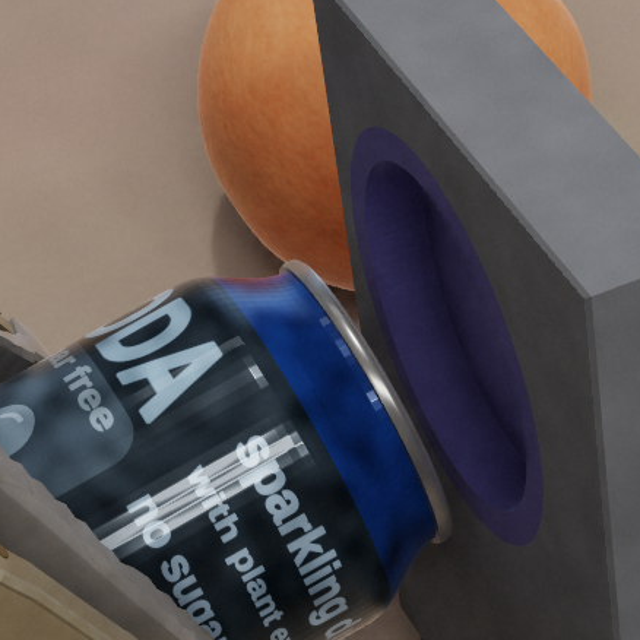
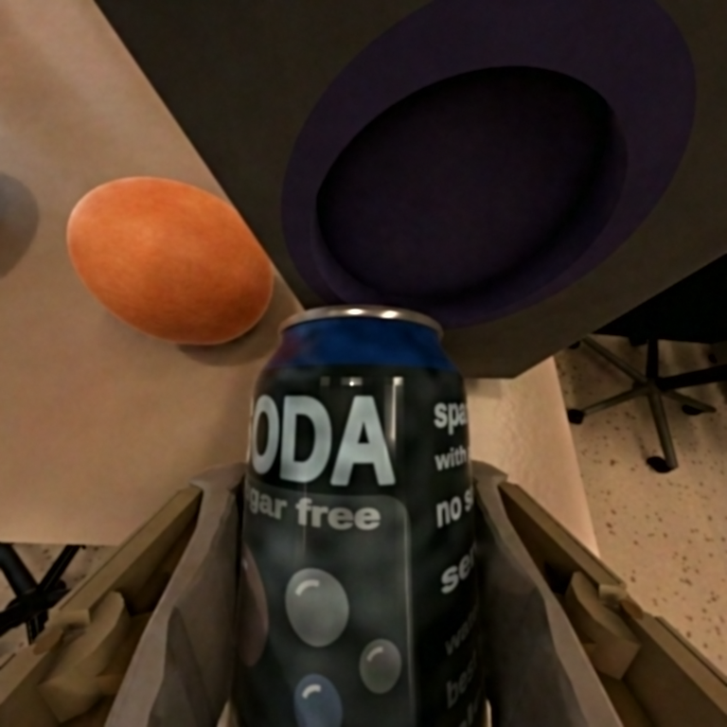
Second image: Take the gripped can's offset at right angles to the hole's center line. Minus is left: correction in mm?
21.5 mm

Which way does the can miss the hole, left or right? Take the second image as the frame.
left

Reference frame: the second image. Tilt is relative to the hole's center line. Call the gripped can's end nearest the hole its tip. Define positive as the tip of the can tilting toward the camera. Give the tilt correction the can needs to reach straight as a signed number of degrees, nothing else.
-10

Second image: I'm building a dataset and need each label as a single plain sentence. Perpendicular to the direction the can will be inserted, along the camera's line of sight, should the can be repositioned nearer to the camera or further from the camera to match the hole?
It should be repositioned nearer to the camera.

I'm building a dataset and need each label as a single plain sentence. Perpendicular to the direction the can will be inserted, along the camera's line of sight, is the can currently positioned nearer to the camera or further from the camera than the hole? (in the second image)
It is positioned further from the camera.
